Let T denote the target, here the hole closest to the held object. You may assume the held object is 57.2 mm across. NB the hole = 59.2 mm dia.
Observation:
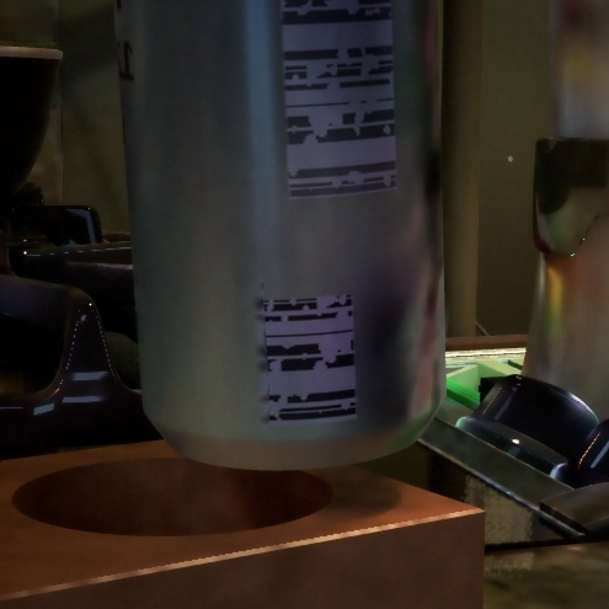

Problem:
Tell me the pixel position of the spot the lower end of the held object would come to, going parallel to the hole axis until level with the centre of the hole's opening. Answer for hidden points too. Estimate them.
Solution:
(296, 483)

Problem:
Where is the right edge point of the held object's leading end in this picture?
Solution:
(428, 424)

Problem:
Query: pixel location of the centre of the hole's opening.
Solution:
(174, 493)

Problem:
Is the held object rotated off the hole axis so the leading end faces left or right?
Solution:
right

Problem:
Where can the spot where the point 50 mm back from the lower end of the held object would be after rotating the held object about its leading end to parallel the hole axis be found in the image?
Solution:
(298, 167)

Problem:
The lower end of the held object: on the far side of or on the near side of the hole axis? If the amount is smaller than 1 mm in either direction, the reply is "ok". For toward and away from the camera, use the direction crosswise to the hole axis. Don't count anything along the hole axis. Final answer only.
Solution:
far side

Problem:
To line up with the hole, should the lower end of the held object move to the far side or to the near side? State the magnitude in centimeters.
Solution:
near side, 0.65 cm

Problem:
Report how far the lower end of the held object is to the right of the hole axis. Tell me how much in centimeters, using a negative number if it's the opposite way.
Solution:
+2.29

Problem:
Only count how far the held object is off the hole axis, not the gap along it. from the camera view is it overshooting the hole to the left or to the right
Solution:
to the right

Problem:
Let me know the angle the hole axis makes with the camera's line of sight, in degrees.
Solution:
75.8°

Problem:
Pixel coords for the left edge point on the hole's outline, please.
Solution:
(12, 494)

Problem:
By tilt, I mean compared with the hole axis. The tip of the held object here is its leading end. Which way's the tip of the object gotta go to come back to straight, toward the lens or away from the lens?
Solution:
Toward

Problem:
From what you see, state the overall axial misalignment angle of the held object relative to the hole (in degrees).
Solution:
5.1°
